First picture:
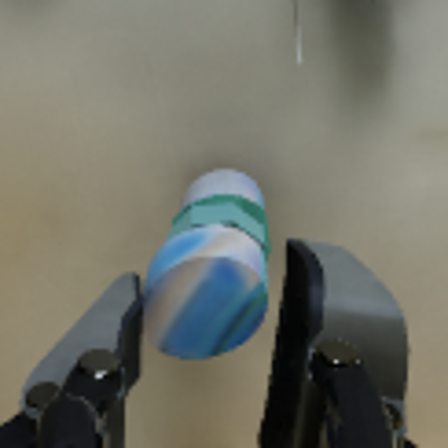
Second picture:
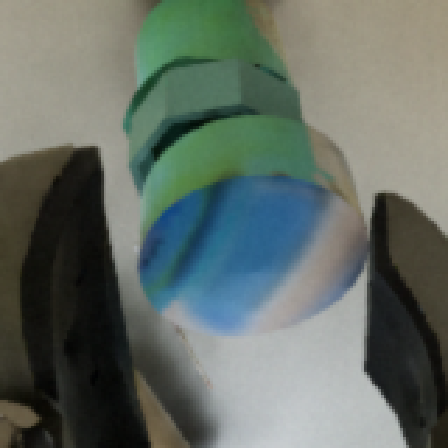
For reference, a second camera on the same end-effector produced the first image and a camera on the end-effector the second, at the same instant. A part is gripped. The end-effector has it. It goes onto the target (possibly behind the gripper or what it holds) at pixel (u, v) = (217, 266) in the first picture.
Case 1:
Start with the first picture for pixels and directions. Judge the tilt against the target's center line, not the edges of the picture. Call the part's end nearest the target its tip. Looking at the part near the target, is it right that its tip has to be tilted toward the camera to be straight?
No
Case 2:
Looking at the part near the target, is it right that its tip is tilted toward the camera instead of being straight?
Yes
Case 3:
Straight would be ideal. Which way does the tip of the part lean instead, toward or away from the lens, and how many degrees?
Toward the lens, 5°
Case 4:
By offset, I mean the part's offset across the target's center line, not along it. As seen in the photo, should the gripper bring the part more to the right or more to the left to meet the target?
It should bring it more to the right.
